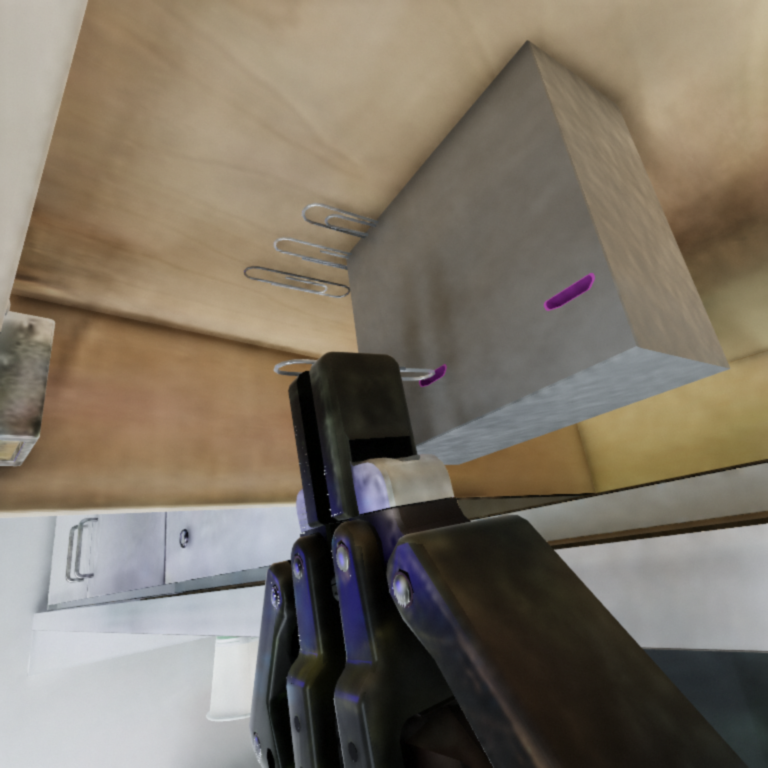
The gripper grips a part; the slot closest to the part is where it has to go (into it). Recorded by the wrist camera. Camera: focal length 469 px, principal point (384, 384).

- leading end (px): (431, 375)
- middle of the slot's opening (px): (432, 377)
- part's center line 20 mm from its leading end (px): (374, 373)
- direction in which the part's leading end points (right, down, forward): [0.83, 0.02, 0.56]
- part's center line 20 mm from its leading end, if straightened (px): (373, 368)
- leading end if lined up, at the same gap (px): (430, 376)
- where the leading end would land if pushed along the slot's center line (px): (433, 375)
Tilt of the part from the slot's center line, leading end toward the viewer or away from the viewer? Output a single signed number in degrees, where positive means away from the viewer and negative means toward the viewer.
1.4
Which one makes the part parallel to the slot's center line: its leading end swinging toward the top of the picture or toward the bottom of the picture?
down
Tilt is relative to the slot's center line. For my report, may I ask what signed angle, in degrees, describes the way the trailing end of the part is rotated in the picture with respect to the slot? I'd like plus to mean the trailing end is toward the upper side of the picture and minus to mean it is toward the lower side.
-3.3°
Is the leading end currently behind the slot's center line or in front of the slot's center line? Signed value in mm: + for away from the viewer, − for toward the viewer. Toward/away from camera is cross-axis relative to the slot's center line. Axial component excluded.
-0.4
